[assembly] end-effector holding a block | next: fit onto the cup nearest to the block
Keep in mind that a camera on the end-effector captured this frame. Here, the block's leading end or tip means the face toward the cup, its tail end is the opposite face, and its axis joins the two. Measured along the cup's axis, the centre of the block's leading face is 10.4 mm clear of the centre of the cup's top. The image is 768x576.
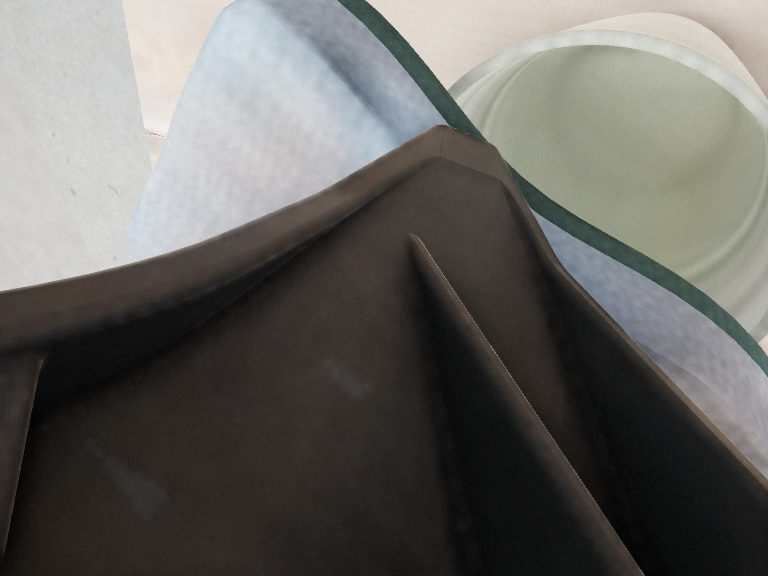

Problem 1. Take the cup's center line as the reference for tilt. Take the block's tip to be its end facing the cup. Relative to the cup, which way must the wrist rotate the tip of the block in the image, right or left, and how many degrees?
Right, 2 degrees

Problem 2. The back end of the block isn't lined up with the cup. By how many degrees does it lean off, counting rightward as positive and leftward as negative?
+2°

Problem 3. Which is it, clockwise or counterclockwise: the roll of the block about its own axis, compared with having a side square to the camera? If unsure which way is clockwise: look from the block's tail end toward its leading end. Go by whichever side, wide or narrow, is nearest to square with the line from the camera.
clockwise

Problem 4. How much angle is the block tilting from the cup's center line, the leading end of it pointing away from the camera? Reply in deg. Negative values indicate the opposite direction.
-1

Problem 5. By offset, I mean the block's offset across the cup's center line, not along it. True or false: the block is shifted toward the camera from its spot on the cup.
False

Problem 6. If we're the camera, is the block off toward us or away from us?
away from us

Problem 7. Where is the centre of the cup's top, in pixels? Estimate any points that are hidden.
(578, 238)

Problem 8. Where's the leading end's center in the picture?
(455, 282)

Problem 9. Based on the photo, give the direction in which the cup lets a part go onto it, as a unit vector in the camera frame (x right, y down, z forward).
[0.44, -0.51, 0.74]

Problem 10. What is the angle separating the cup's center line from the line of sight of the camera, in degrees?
29°

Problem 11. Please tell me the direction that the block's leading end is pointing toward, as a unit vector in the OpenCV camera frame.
[0.41, -0.53, 0.74]

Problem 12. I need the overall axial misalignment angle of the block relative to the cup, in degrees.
2°
